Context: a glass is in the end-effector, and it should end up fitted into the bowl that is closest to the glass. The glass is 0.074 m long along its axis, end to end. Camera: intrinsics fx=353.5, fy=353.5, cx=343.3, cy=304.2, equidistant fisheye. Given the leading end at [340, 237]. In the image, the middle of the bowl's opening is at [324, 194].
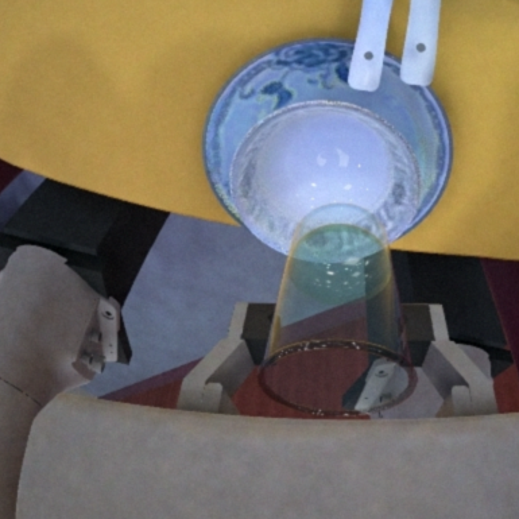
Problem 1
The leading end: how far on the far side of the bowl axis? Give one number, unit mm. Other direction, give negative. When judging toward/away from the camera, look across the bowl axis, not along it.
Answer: -12

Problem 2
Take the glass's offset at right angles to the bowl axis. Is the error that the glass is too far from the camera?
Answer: No

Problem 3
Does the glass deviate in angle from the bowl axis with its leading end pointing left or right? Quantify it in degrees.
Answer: 0°

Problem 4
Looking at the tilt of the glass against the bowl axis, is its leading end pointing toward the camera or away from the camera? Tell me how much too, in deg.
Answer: 0°

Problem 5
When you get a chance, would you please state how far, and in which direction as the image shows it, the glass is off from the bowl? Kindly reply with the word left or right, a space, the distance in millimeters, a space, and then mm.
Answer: right 9 mm

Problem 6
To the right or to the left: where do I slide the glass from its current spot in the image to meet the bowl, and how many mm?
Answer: To the left, 9 mm

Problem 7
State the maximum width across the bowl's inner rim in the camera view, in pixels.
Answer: 185 px

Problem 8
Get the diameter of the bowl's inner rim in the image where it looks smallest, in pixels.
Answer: 154 px

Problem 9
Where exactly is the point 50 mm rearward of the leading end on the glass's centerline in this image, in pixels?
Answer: [338, 329]

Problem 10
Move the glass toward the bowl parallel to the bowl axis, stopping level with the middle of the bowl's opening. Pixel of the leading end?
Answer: [341, 177]

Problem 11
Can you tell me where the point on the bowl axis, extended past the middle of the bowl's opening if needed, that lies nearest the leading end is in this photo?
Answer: [319, 255]
